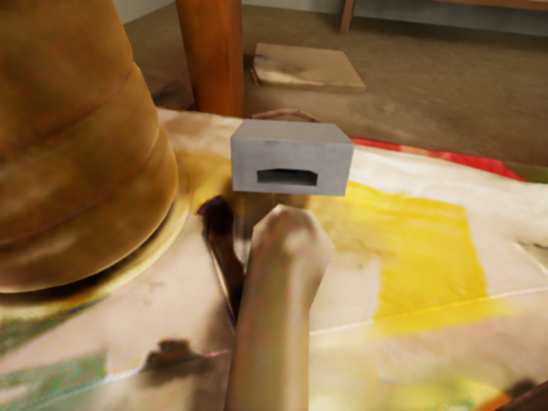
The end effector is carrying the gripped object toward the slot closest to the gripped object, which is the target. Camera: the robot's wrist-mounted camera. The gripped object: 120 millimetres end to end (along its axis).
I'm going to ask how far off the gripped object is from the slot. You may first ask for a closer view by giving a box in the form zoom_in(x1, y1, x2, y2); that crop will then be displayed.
zoom_in(100, 81, 430, 411)
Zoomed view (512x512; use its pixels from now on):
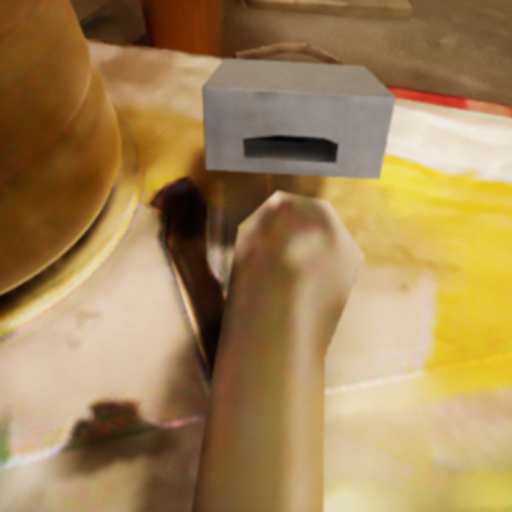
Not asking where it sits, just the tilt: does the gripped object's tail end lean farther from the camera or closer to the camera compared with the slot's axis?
farther
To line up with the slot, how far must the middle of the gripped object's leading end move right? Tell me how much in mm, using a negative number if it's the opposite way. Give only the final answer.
-0.9
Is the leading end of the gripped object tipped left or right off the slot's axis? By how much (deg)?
4° right
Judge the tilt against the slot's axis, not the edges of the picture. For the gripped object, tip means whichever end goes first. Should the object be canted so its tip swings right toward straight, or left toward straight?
Left
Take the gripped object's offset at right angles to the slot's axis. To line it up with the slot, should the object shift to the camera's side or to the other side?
the other side
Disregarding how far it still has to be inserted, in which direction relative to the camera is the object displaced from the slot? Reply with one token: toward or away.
toward
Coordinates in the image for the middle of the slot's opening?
(290, 148)
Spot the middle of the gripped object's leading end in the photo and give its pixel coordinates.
(299, 197)
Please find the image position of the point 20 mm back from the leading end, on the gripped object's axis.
(296, 323)
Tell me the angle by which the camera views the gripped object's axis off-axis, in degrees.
48
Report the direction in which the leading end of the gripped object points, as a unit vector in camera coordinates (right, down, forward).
[0.07, -0.73, 0.68]
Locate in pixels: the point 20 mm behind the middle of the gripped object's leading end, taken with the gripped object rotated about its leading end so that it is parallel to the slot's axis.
(306, 287)
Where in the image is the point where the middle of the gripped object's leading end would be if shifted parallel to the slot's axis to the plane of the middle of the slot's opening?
(294, 144)
